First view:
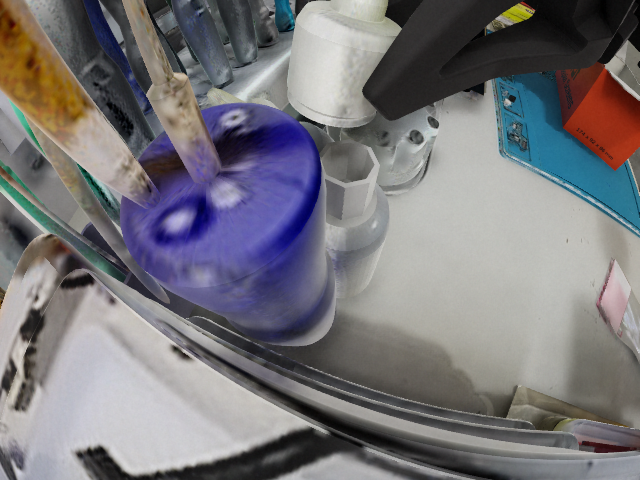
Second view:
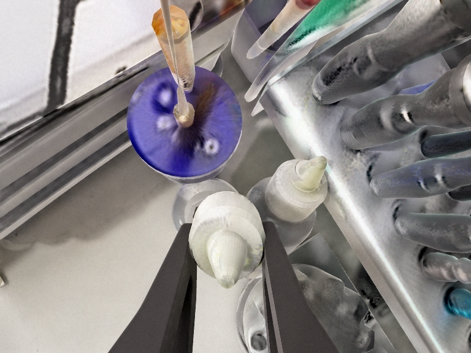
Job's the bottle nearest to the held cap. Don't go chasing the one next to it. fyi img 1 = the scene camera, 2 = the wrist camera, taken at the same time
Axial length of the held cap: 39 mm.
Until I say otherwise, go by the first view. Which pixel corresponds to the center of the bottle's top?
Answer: (348, 161)
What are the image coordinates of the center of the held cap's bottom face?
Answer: (333, 97)
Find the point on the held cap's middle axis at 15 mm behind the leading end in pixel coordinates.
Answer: (349, 42)
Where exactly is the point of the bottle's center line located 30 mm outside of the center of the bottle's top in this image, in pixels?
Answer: (356, 70)
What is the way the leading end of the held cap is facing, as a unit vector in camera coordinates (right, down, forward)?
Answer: [-0.19, 0.45, 0.87]
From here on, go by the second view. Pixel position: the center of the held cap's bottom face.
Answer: (227, 223)
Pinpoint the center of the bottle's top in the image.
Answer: (209, 220)
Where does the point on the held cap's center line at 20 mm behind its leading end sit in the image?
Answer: (225, 246)
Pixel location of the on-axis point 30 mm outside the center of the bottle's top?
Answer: (209, 232)
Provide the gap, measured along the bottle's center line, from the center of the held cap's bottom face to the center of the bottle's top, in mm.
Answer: 19
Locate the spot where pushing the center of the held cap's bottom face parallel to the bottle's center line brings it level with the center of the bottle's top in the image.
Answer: (224, 216)
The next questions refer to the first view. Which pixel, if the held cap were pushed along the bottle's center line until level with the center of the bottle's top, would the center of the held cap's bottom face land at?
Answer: (332, 150)
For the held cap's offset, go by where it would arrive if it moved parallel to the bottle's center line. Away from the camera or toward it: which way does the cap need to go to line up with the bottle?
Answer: toward
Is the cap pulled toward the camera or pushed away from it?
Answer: pushed
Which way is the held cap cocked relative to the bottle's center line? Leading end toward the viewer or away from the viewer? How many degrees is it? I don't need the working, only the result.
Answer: 4 degrees toward
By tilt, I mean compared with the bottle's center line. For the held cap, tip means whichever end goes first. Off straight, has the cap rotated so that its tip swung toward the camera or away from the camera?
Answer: Toward the camera
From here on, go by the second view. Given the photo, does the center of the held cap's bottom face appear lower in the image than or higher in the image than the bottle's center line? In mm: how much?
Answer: 1 mm higher
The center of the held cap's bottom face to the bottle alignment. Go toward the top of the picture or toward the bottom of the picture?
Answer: down
